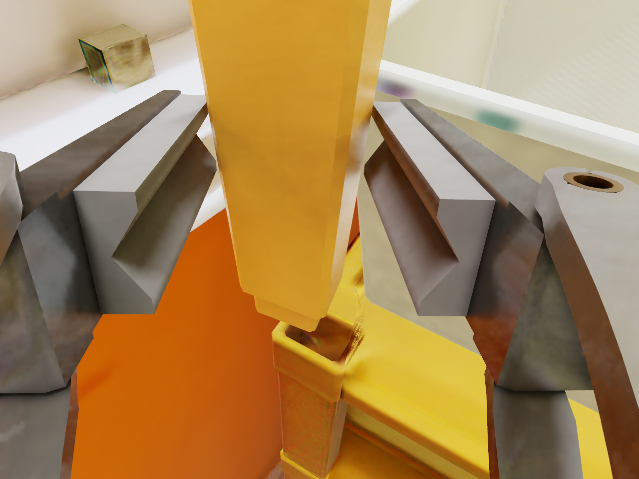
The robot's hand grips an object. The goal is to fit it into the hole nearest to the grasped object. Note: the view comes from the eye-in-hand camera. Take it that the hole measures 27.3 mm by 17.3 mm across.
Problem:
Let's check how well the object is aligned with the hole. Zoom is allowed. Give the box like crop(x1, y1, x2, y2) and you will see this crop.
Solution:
crop(130, 70, 470, 410)
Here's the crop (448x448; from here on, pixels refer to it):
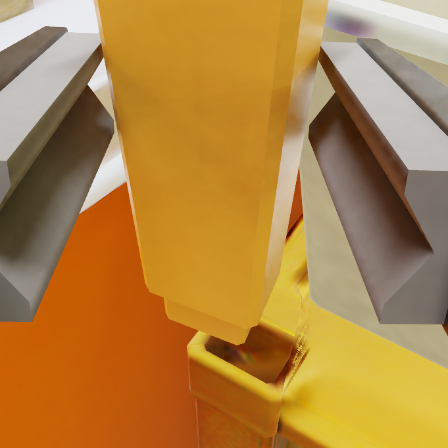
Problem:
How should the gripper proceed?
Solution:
Tilt the object's top 8° to the far side, pivoting on its leading end. Turn it 9° clockwise, as seen from its top. Shift the object 12.0 mm right and 0.6 mm to the far side. Then guide it straight in.
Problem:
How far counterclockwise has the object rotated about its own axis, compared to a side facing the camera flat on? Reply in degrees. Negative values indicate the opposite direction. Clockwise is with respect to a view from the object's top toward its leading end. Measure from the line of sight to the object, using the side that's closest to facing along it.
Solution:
-23
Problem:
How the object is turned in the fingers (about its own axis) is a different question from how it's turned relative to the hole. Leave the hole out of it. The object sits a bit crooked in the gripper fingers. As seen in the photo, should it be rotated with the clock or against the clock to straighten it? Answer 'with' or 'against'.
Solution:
against
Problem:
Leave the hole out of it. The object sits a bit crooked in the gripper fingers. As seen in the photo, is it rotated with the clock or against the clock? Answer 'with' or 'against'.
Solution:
with
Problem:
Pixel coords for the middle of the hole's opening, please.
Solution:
(248, 347)
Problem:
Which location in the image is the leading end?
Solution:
(213, 310)
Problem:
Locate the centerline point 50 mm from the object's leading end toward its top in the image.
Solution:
(213, 214)
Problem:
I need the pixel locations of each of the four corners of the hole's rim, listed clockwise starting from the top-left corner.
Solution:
(227, 312), (296, 347), (271, 387), (200, 348)
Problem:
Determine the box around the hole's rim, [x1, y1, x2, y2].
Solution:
[200, 312, 296, 387]
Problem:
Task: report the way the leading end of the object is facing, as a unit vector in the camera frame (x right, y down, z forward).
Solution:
[-0.05, 0.58, 0.81]
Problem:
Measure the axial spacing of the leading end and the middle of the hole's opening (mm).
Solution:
21.9 mm
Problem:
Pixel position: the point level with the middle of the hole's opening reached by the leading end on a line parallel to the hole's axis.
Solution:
(213, 348)
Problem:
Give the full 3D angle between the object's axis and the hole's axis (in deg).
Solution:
8°
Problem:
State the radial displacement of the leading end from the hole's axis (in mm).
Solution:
12.0 mm
